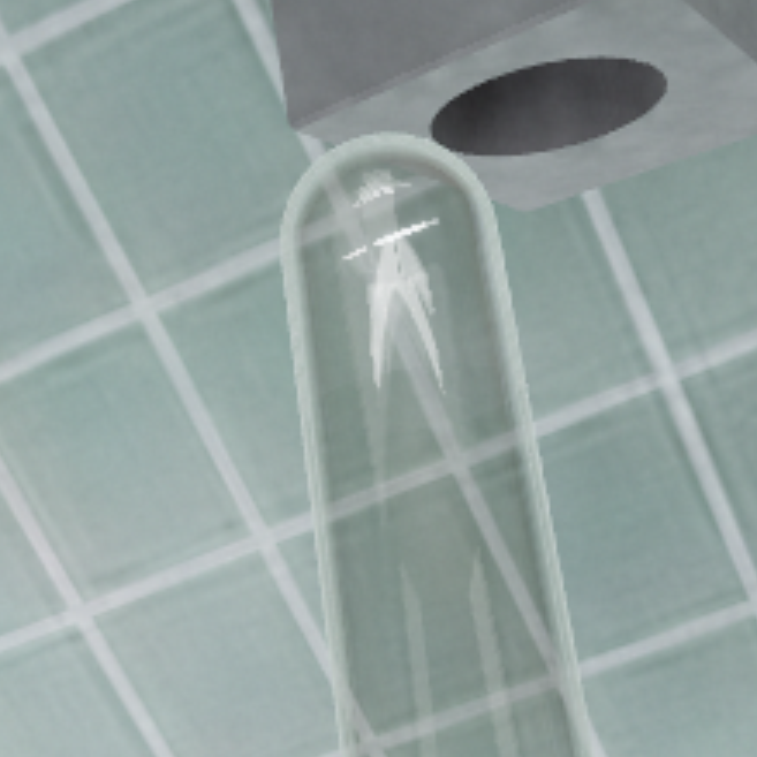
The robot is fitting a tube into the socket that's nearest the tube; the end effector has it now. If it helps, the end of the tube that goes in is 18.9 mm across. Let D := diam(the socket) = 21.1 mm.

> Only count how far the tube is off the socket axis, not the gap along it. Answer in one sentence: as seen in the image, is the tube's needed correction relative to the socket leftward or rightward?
Its needed correction is rightward.

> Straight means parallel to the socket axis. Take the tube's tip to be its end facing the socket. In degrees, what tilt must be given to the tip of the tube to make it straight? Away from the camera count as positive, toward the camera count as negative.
-8°
